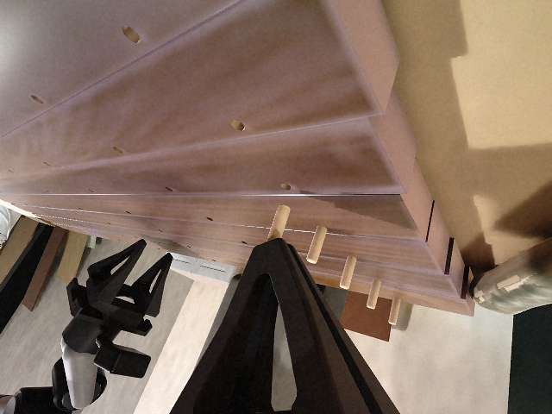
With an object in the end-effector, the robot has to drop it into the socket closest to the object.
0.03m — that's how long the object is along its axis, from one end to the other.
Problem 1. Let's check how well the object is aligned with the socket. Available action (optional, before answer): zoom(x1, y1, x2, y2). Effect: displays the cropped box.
zoom(250, 140, 350, 240)
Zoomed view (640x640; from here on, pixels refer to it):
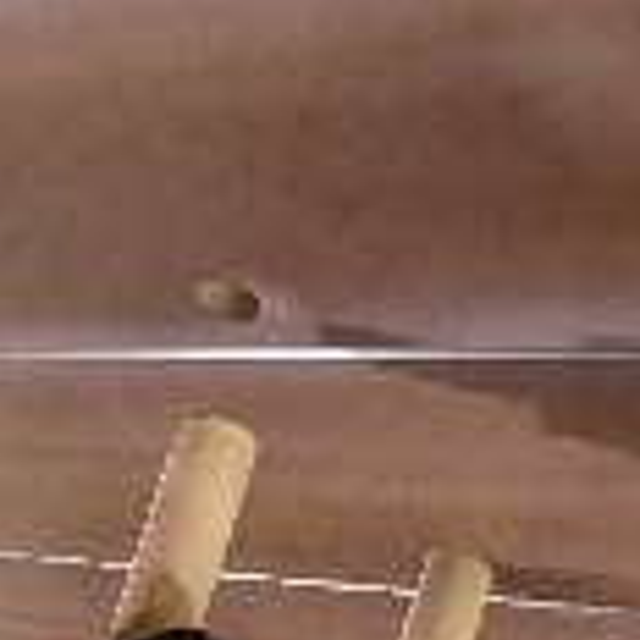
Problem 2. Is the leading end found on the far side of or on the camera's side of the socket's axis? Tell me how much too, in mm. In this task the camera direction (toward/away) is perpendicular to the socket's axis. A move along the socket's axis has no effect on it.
far side, 2.0 mm
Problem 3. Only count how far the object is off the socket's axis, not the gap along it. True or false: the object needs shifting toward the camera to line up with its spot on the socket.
True
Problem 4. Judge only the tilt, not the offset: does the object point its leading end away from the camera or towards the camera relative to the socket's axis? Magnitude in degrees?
towards, 3.2°
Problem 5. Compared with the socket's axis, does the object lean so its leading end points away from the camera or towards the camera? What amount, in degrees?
towards, 3.2°
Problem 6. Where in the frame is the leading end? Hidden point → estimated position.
(221, 429)
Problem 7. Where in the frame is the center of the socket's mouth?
(232, 302)
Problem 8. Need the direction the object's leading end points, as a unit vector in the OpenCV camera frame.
[0.31, -0.90, 0.32]
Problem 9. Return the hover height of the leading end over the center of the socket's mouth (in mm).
8.4 mm
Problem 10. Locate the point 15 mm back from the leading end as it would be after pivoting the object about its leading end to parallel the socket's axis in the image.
(146, 625)
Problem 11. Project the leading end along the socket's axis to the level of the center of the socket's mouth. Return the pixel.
(260, 326)
